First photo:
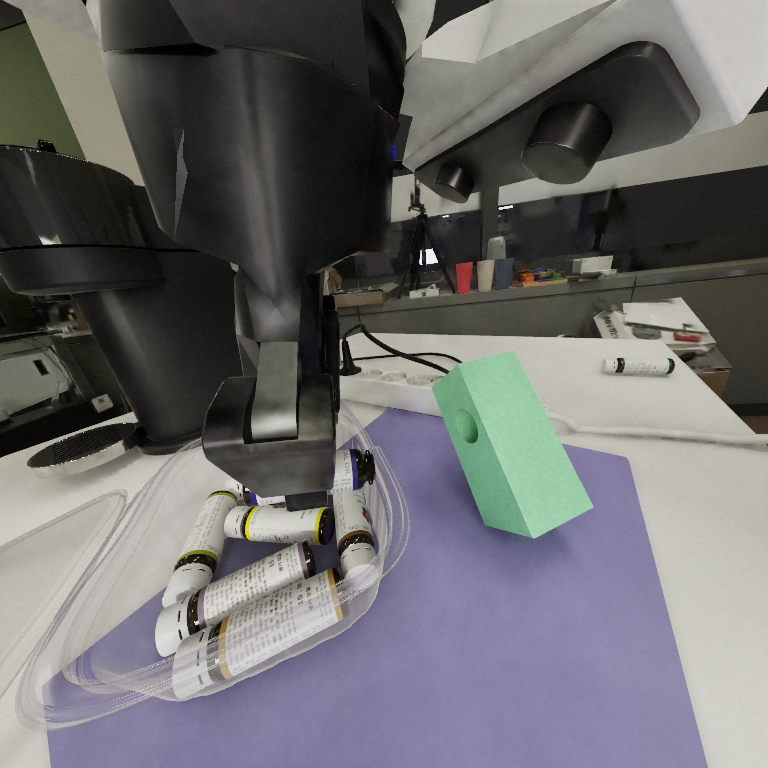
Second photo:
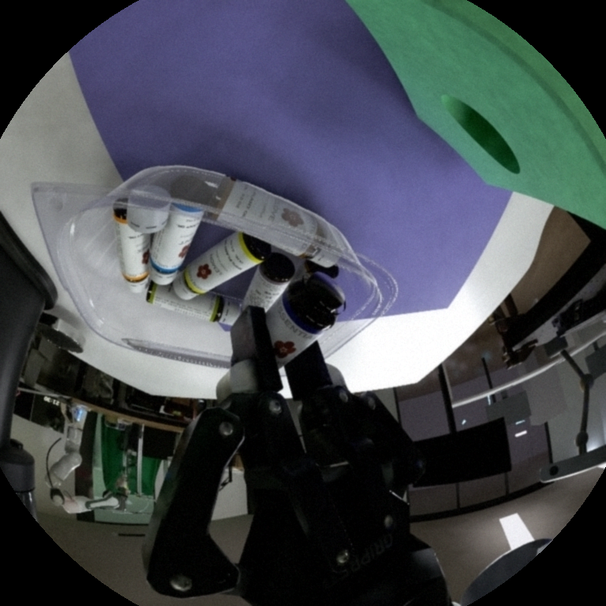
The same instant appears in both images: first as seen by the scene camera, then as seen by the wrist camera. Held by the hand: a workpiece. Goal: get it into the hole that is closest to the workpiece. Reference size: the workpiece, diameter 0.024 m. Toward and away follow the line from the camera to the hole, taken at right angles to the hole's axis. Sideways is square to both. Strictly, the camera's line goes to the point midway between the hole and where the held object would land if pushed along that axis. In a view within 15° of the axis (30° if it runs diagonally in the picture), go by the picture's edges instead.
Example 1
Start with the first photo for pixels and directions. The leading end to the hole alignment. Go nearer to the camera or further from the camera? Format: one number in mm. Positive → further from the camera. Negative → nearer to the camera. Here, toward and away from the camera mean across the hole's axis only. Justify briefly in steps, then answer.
The first photo: leading end at (372, 466), hole at (465, 425)
The second photo: leading end at (328, 287), hole at (481, 133)
Let g be the gap along the axis, d the offset away from the first photo's camera, and s the offset downward in the first photo
s ≈ 5.8 mm
In the first photo it looks 60.8 mm out along the axis: 0.86 g + 0.52 d - 0.01 s = 60.8
In the second photo it looks 0.4 mm across the axis (down is positive): -1.0 d - 0.02 s = 0.4
Solving: g = 71.1 mm, d = -0.5 mm
Answer: +0.5
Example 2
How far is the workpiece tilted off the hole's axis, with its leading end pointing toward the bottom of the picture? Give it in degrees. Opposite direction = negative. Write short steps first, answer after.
Leading end at (372, 466)
20 mm back along its center line: (340, 471)
If it were straight, that would be at (341, 477)
The difference has a component of 6.1 px toward the top of the picture
At about 1.75 px/mm, that's 6.1 / 1.75 = 3.5 mm
Its back end leans asin(3.5 / 20) = 10° that way, so its leading end points toward the bottom of the picture
Answer: +10
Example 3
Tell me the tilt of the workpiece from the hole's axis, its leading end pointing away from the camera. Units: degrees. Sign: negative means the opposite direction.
0
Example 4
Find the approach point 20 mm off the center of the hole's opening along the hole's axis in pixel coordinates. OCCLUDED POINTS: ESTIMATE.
(441, 433)
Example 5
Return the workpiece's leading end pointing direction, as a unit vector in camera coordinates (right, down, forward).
[0.97, -0.06, 0.24]
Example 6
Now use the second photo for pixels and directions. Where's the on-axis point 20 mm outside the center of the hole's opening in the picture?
(430, 185)
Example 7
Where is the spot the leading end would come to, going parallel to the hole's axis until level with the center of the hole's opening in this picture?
(479, 138)
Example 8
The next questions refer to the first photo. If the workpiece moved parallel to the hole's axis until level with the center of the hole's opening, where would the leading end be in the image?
(469, 433)
